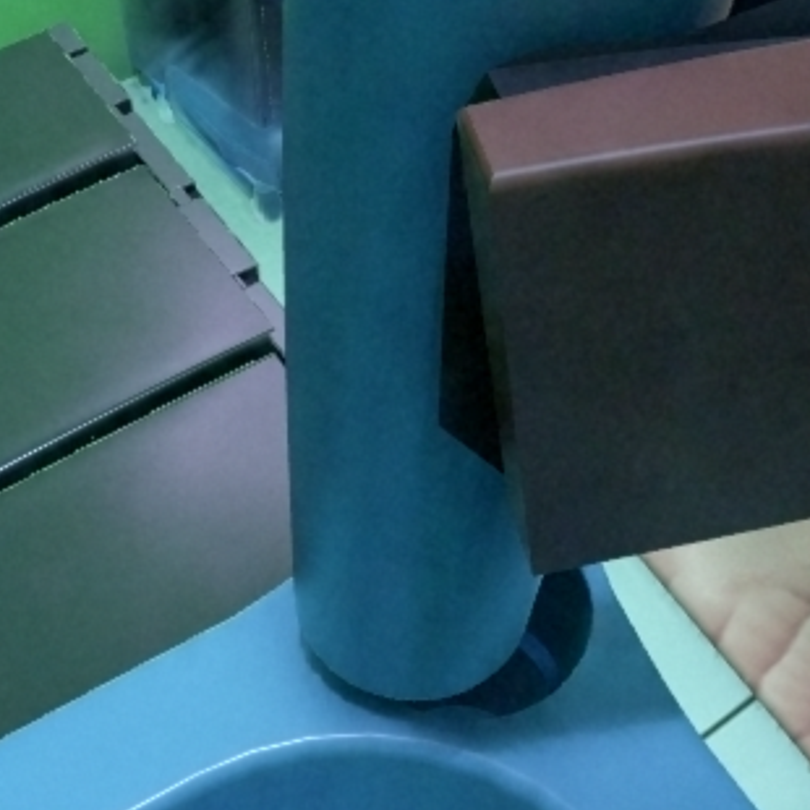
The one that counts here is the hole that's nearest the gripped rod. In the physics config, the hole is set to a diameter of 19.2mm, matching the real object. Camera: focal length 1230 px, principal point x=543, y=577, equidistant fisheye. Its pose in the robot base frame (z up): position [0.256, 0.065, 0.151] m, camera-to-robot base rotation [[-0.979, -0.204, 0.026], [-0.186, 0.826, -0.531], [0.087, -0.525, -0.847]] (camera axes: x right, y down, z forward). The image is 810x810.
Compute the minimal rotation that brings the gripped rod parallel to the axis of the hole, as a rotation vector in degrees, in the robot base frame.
[-2, 4, 0]
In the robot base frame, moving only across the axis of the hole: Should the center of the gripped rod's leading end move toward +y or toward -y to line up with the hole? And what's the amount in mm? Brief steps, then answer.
Move to the right ≈ 4.4 mm, along [-0.98, -0.20, 0.00]
Move away from the viewer ≈ 1.6 mm, along [0.20, -0.98, 0.00]
y: 4.4 × -0.2 + 1.6 × -0.98 = -2.4 mm
Answer: -y, 2.4 mm
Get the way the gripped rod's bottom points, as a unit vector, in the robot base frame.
[0.07, 0.03, -1.00]
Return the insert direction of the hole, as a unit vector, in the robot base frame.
[0.00, 0.00, -1.00]
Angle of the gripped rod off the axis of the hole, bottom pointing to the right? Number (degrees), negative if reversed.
-4
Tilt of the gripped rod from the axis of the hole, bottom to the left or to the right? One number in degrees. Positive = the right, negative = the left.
-4
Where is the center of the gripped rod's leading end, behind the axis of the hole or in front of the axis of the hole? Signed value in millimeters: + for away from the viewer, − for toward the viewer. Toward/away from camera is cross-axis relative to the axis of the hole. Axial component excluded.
-1.6
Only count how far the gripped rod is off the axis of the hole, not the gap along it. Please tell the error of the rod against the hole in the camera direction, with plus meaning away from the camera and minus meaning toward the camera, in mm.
-1.6 mm
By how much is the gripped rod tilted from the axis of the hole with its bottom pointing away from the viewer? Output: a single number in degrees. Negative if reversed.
-1
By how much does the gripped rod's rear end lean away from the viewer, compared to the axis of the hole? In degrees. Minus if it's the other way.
1
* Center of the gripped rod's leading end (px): x=410, y=603
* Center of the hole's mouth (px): x=468, y=605
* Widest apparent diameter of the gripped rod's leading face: 232 px
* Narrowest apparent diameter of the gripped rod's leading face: 198 px
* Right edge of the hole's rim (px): x=593, y=608
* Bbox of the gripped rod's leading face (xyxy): [294, 509, 526, 707]
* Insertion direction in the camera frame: [-0.09, 0.52, 0.85]
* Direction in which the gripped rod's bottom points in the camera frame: [-0.16, 0.54, 0.83]
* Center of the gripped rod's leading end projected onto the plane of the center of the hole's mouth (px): x=411, y=620
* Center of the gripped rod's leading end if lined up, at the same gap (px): x=470, y=587
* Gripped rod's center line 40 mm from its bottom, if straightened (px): x=411, y=191
